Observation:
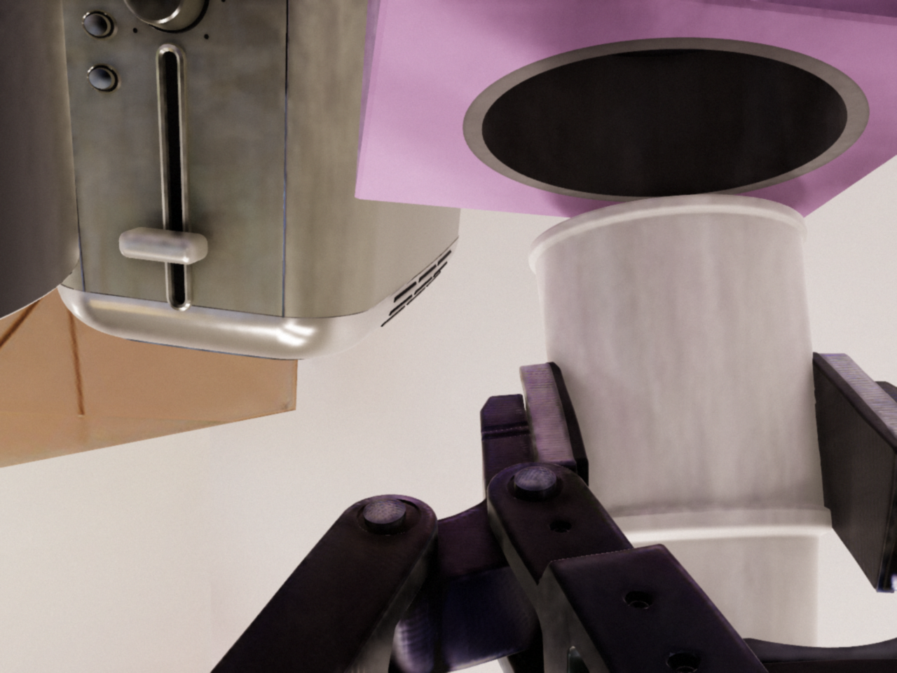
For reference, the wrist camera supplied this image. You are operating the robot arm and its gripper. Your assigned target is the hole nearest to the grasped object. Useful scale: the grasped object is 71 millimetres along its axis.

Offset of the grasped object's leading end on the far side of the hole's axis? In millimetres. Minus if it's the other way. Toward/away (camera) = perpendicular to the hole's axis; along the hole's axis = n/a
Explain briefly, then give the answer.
Leading end at (664, 243), hole at (658, 134)
Gap along the axis ≈ 8.5 mm
Pushed straight in, it lands at (663, 196)
Its miss has a component of 61.0 px away from the camera
Scale that way ≈ 2.43 px/mm
Offset = 61.0 / 2.43 = 25.1 mm
Answer: 25.1
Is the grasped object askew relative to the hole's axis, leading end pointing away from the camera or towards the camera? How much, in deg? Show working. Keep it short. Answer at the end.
If it were straight, the grasped object would be seen about 72° from end-on
It's seen about 72° from end-on
Its back end leans 72 - 72 = 0°
Answer: 0°
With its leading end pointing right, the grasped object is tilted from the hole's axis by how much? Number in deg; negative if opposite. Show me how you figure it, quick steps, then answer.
Leading end at (664, 243)
50 mm back along its center line: (694, 544)
If it were straight, that would be at (665, 544)
The difference has a component of 28.3 px right
At about 6.51 px/mm, that's 28.3 / 6.51 = 4.3 mm
Its back end leans asin(4.3 / 50) = 5° that way, so its leading end points left
Answer: -5
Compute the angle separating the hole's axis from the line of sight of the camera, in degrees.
66
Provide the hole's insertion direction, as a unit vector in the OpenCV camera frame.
[0.04, -0.97, 0.22]
